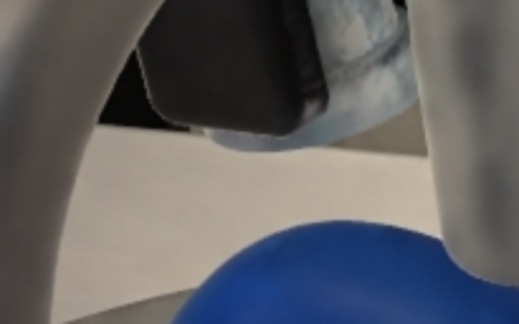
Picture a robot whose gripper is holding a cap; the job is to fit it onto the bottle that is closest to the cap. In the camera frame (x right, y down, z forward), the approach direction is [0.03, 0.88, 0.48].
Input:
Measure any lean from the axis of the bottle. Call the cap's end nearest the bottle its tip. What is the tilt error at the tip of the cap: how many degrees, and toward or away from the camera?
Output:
9.2° toward the camera
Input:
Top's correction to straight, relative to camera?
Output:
9.2° toward the camera.
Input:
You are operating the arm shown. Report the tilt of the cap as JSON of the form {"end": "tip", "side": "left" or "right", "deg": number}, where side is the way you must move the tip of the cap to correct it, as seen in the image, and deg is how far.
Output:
{"end": "tip", "side": "left", "deg": 9.2}
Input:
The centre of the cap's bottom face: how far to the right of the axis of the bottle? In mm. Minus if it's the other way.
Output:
-1
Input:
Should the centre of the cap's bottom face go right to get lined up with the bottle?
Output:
Yes
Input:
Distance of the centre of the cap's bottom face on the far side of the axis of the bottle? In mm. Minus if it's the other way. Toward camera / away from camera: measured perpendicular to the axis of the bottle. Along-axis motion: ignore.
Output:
2
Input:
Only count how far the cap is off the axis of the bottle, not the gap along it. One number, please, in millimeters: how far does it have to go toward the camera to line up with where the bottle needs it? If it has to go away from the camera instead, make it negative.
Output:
+2 mm
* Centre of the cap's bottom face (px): [317, 104]
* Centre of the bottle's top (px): [343, 249]
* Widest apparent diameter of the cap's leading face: 232 px
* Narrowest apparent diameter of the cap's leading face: 81 px
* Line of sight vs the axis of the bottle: 58.5 degrees
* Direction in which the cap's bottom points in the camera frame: [0.21, 0.91, 0.35]
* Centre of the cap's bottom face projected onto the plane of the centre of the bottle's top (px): [329, 238]
